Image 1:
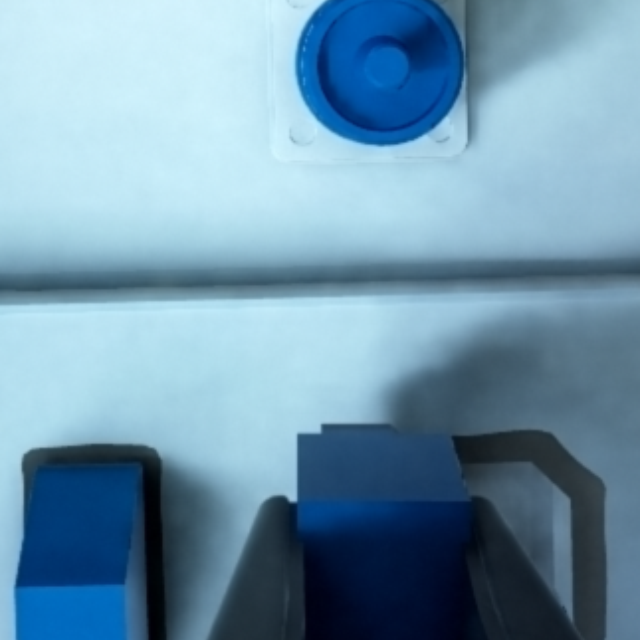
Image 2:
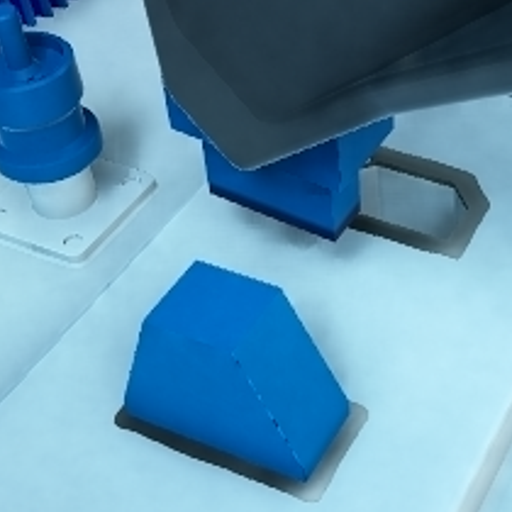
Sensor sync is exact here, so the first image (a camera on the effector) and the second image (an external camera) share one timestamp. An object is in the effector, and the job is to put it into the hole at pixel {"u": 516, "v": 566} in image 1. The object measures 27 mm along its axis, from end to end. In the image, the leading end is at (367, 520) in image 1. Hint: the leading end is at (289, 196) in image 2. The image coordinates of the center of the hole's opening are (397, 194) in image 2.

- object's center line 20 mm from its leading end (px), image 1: (378, 612)
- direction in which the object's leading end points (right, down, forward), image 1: [0.01, -0.13, 0.99]
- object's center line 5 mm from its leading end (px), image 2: (286, 164)
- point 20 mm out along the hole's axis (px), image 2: (388, 66)
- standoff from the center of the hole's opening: 8.5 mm
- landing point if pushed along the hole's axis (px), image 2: (297, 248)
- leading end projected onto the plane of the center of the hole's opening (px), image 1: (362, 495)
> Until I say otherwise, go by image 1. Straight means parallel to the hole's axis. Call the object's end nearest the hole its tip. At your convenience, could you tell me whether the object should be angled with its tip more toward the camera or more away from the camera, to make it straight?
Away
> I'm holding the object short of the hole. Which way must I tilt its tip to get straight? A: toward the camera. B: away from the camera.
B
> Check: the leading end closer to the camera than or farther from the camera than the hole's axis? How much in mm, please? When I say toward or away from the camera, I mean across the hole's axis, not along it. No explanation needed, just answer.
closer, 10.3 mm
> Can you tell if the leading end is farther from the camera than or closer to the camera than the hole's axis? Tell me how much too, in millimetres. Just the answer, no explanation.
closer, 10.3 mm
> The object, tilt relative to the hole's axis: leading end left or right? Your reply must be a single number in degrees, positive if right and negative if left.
2
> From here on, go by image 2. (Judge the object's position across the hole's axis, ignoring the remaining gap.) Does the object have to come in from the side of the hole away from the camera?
No
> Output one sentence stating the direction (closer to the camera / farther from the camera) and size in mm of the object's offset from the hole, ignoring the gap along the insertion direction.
The object is 7.7 mm closer to the camera.
